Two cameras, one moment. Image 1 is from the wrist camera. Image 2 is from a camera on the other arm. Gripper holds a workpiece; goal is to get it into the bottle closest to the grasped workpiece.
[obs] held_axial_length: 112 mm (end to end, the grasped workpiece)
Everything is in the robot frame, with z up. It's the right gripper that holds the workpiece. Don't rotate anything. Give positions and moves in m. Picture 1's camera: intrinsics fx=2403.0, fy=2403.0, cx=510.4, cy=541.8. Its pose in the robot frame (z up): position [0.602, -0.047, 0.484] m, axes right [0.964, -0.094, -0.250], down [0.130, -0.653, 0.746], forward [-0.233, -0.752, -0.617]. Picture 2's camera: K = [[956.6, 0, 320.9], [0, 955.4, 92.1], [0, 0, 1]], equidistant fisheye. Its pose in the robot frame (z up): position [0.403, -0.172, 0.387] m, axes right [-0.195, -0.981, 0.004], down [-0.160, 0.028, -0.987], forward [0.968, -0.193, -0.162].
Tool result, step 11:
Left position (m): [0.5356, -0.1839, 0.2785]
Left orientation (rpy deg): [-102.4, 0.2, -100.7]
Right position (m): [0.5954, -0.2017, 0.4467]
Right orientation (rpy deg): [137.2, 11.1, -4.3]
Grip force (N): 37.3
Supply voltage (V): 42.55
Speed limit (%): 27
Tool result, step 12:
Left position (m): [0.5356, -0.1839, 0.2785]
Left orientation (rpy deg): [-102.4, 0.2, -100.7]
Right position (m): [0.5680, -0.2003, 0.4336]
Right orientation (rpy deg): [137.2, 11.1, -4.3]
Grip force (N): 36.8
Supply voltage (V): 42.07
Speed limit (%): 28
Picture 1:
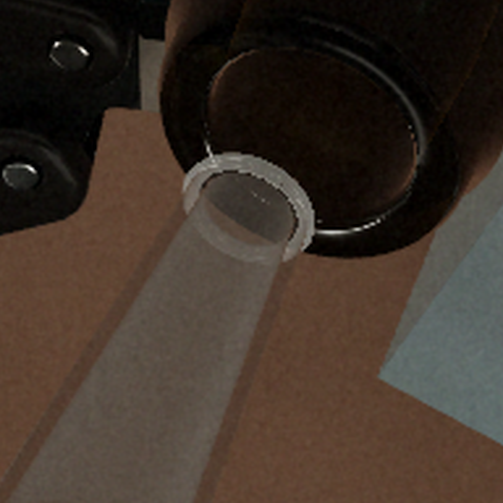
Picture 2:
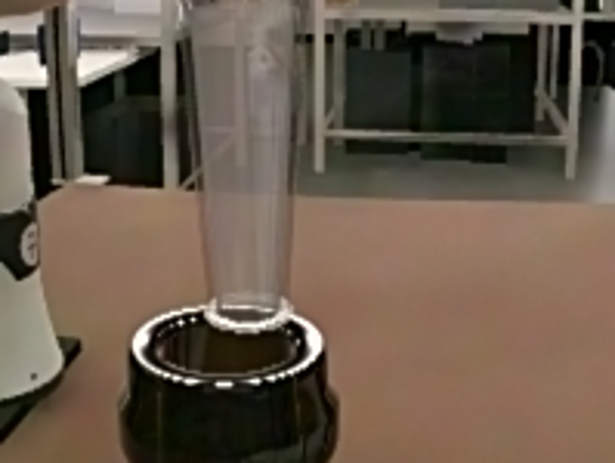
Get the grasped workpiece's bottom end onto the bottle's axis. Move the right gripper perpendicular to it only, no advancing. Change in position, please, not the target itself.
[0.0040, 0.0028, 0.0000]
